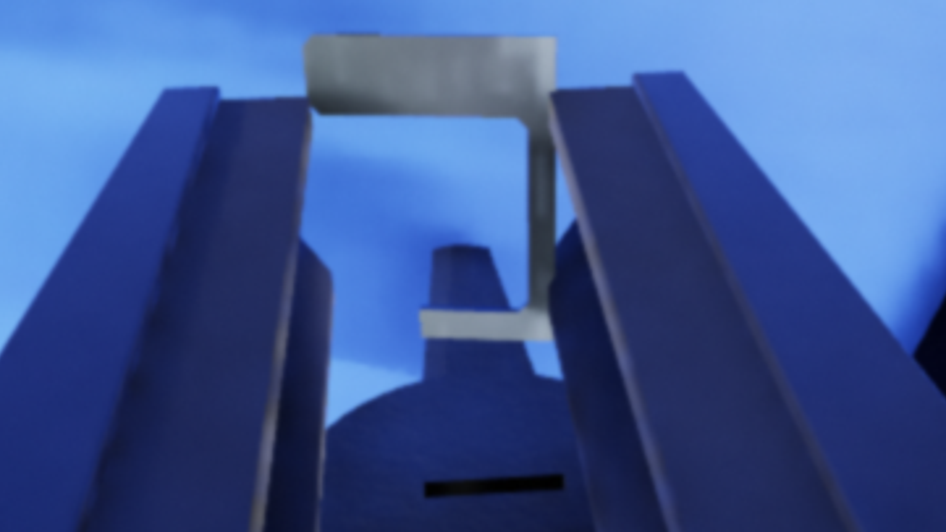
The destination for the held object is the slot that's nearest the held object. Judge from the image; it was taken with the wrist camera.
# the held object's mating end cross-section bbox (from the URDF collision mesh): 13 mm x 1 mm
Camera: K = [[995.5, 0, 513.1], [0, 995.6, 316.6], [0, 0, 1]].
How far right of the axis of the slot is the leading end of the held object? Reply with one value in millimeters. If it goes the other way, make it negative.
-0.8
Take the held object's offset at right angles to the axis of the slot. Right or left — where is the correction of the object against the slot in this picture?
Right
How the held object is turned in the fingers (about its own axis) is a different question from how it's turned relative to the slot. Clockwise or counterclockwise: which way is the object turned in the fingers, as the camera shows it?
clockwise
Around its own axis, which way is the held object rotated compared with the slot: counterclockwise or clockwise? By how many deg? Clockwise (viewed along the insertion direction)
Clockwise, 11°
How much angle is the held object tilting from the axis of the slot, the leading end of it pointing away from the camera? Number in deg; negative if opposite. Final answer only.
-4
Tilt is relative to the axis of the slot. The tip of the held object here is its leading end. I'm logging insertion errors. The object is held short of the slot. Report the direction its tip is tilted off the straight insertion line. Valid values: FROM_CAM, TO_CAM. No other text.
TO_CAM
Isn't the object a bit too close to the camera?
No
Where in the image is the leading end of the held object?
[487, 337]
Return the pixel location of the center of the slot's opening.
[495, 485]
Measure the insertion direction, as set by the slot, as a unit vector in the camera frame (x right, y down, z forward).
[-0.01, 0.86, 0.51]
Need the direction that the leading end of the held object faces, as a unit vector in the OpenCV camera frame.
[0.01, 0.89, 0.45]
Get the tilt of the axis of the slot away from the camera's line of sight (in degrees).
50°
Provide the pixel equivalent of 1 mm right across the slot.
9.9
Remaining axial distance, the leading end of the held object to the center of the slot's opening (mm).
14.8 mm
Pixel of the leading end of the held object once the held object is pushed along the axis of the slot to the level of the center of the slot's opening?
[487, 456]
